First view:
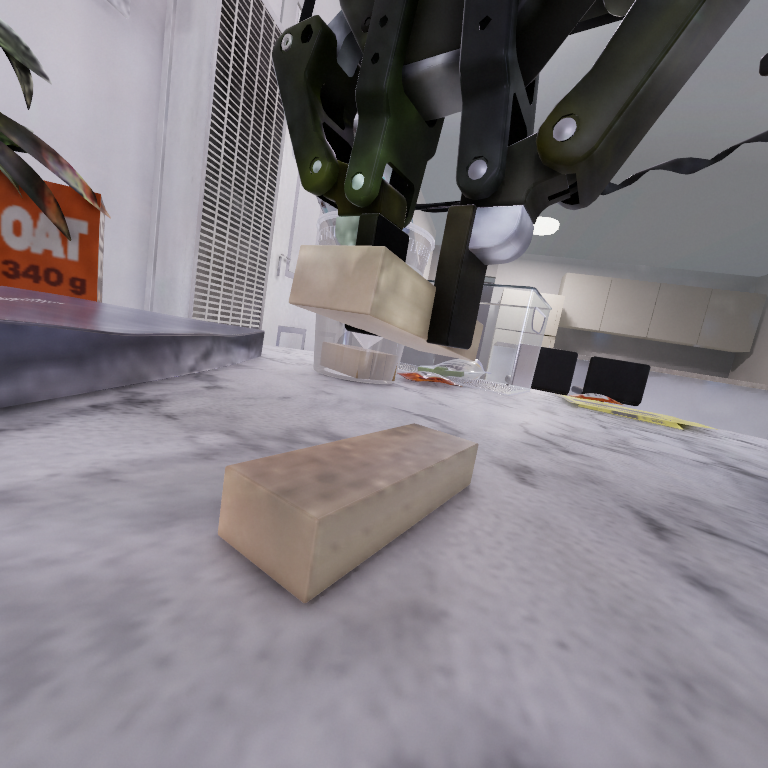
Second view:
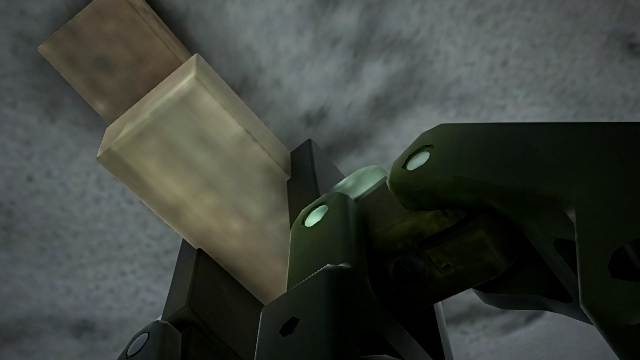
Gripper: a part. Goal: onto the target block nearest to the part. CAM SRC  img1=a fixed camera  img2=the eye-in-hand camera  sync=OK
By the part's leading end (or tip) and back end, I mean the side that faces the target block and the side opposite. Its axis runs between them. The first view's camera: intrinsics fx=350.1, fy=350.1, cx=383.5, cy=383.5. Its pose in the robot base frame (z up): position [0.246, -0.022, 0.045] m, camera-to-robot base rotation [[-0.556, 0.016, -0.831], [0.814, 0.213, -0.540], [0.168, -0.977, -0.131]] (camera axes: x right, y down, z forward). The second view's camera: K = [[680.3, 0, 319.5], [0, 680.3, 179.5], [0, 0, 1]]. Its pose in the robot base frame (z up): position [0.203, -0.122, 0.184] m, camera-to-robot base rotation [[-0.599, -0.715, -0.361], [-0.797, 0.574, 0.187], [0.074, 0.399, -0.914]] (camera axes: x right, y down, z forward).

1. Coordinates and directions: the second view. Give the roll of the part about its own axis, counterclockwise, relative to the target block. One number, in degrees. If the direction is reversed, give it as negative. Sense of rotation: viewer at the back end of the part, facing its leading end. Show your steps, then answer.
Across its leading end, its midline runs from (228, 241) to (313, 176)
Matched to the target block, that would run from (227, 240) to (314, 177)
So it's rolled about 1° counterclockwise
Answer: 1
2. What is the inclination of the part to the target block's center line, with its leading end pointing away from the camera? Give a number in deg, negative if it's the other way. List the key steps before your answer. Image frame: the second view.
Leading end at (270, 209)
10 mm back along its center line: (273, 233)
If it were straight, that would be at (270, 230)
The difference has a component of 2.9 px farther from the camera
At about 4.18 px/mm, that's 2.9 / 4.18 = 0.7 mm
Its back end leans asin(0.7 / 10) = 4° that way, so its leading end points closer to the camera
Answer: -4
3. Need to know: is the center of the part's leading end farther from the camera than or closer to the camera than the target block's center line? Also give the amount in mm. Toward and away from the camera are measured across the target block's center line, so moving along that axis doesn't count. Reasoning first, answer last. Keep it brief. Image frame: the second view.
The second view: leading end at (270, 209), target block at (180, 133)
The first view: leading end at (402, 339), target block at (385, 451)
Let g be the gap along the axis, d the offset away from the second view's camera, and s the offset to the right in the second view
s ≈ 24.0 mm
In the second view it looks 9.8 mm out along the axis: 0.36 g + 0.92 d - 0.17 s = 9.8
In the first view it looks 35.6 mm out along the axis: 0.95 g + 0.06 d + 0.31 s = 35.6
Solving: g = 29.4 mm, d = 3.6 mm
Answer: 3.6 mm farther
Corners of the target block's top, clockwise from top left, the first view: (221, 464), (413, 422), (480, 443), (318, 522)
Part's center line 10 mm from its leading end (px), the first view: (409, 308)
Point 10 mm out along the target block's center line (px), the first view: (392, 414)
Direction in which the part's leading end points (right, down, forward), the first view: [-0.22, 0.97, 0.05]
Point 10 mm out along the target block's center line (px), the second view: (175, 147)
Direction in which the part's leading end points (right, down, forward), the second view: [-0.13, -0.47, 0.87]
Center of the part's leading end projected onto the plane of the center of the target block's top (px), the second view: (269, 160)
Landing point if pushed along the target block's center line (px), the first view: (387, 427)
